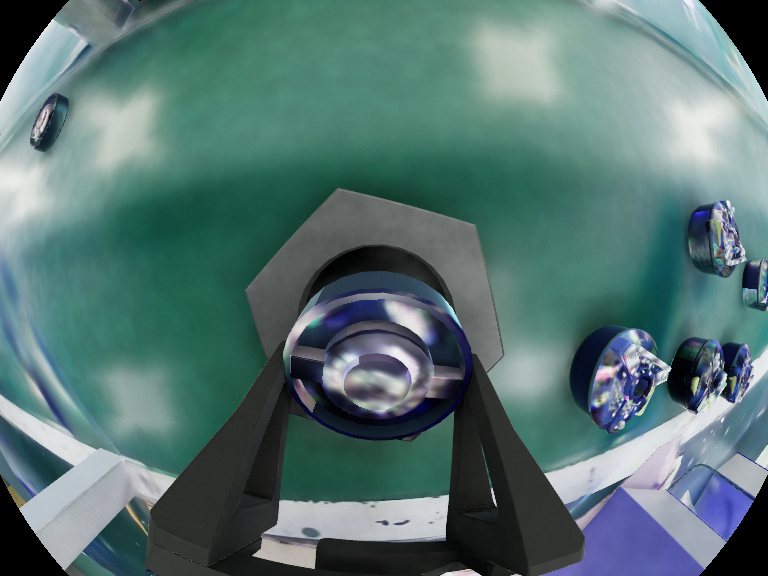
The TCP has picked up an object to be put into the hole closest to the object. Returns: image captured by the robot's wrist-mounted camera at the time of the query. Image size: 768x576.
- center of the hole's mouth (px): (376, 326)
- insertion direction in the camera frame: [-0.02, -0.08, 1.00]
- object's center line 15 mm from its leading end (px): (377, 373)
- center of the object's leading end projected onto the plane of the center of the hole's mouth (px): (378, 343)
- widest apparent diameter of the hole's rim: 159 px
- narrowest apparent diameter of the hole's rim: 154 px
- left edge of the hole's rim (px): (296, 325)
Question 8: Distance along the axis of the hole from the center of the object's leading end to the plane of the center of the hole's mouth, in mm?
Unclear from nearly end-on: probably 1 to 14 mm. A look from the side would settle it.
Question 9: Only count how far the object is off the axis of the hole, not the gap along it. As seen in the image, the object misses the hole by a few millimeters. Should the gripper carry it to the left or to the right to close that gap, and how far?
To the left, 0.8 mm
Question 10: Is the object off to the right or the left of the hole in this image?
The right
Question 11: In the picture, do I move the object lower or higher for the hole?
Move it higher in the picture.
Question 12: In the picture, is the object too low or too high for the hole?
It's too low in the picture.
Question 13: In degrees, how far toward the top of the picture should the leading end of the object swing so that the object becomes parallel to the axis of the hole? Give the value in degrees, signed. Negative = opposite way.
-16
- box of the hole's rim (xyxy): [297, 244, 455, 399]
